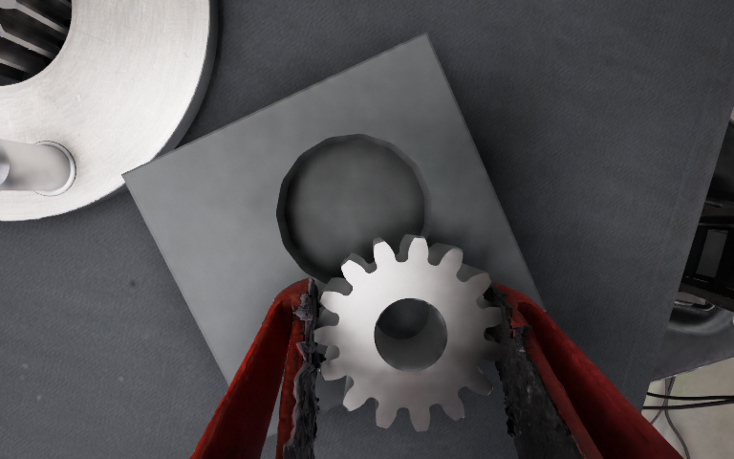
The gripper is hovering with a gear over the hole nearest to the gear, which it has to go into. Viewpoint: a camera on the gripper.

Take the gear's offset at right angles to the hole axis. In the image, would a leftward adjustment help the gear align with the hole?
Yes
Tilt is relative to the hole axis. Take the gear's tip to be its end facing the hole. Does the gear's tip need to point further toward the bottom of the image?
No
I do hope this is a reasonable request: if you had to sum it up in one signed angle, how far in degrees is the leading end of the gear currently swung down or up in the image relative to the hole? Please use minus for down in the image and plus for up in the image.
-5°
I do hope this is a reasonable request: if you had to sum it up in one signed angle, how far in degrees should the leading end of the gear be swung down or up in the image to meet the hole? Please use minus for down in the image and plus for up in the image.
+5°
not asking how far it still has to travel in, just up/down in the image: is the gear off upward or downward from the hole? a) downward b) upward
a
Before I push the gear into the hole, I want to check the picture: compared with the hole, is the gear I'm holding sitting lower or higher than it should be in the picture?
lower
